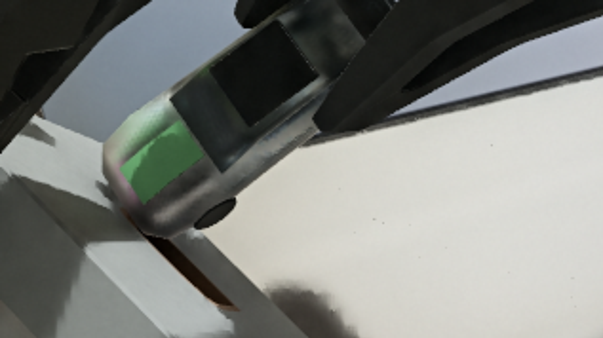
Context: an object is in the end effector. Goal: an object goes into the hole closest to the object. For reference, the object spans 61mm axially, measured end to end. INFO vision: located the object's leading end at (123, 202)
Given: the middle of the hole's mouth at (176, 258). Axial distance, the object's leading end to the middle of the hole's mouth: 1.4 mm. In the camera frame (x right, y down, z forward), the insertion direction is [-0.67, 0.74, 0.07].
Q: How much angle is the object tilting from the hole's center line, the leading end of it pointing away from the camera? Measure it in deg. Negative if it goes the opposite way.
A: -1
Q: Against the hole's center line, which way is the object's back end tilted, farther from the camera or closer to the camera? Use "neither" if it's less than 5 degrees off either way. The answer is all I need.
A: neither
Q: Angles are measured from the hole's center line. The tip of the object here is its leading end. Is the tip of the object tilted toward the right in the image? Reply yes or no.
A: no
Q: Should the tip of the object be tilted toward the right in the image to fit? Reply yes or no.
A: yes
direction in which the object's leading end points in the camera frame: [-0.80, 0.59, 0.01]
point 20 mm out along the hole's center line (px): (248, 176)
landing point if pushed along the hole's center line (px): (118, 208)
